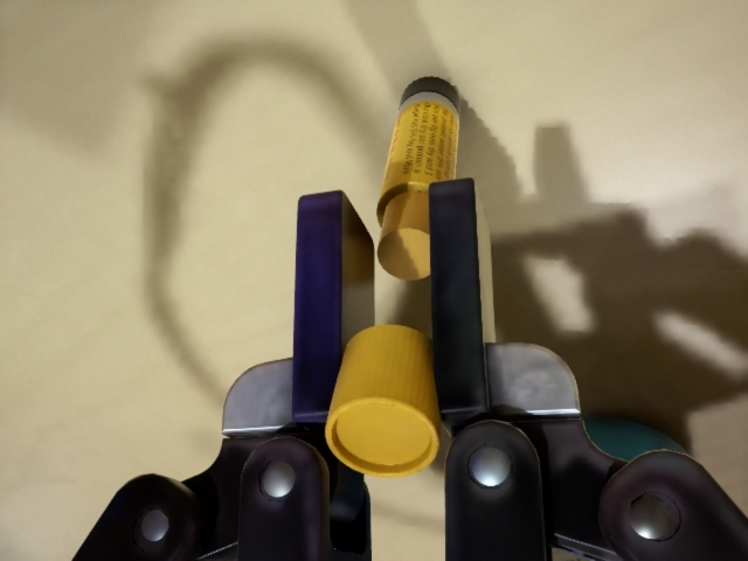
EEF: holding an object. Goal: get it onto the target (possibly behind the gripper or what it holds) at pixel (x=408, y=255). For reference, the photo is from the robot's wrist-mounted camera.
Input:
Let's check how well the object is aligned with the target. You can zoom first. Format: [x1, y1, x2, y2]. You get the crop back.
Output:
[200, 60, 590, 450]
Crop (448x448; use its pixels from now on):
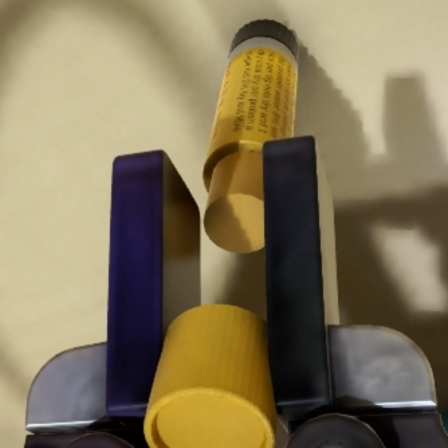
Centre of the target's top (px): (239, 224)
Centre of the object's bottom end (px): (223, 348)
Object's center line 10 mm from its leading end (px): (213, 404)
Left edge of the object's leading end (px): (164, 338)
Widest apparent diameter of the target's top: 73 px
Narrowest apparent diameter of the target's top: 59 px
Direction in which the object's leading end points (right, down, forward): [0.13, -0.59, 0.80]
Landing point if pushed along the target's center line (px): (242, 212)
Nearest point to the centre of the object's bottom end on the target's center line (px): (219, 361)

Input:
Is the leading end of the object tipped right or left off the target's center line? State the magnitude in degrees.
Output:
1° right

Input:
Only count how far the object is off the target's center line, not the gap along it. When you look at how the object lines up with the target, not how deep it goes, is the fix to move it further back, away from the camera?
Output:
Yes

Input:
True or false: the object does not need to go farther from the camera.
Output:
False
